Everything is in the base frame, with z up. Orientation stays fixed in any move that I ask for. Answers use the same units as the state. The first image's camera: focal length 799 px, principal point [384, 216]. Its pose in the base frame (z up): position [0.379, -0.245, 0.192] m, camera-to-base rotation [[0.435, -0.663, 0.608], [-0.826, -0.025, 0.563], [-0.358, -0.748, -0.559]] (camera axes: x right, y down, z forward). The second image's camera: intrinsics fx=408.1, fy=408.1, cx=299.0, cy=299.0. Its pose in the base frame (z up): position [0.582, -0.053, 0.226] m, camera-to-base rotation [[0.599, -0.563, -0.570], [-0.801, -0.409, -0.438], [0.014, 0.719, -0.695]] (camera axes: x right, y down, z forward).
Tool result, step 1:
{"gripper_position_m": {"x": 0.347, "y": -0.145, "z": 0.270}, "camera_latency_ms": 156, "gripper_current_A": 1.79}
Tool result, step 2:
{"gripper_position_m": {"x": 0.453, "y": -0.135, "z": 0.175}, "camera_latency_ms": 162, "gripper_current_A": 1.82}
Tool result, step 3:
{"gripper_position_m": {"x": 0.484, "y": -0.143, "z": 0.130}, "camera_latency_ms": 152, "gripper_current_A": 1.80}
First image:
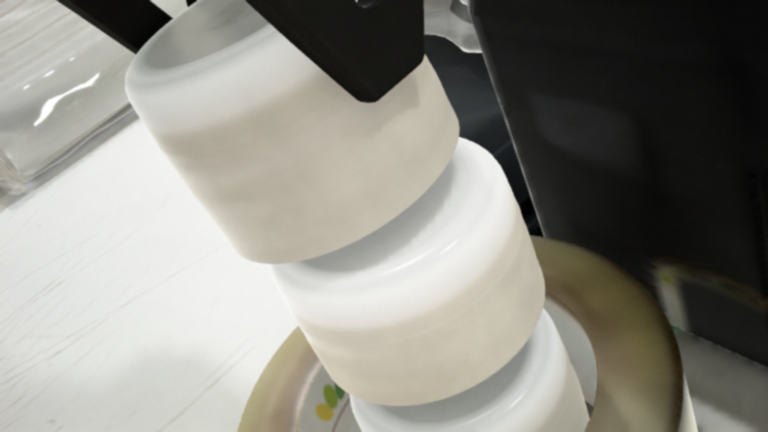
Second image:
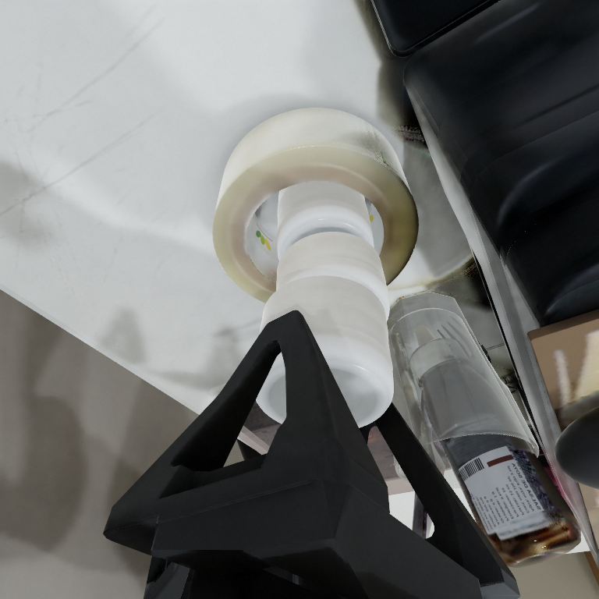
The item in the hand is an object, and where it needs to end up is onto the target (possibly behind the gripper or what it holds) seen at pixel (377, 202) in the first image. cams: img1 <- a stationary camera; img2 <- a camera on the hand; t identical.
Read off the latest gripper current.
1.80 A
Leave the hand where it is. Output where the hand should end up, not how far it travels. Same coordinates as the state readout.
{"x": 0.484, "y": -0.143, "z": 0.130}
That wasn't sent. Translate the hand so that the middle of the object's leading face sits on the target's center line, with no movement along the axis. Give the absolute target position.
{"x": 0.482, "y": -0.151, "z": 0.130}
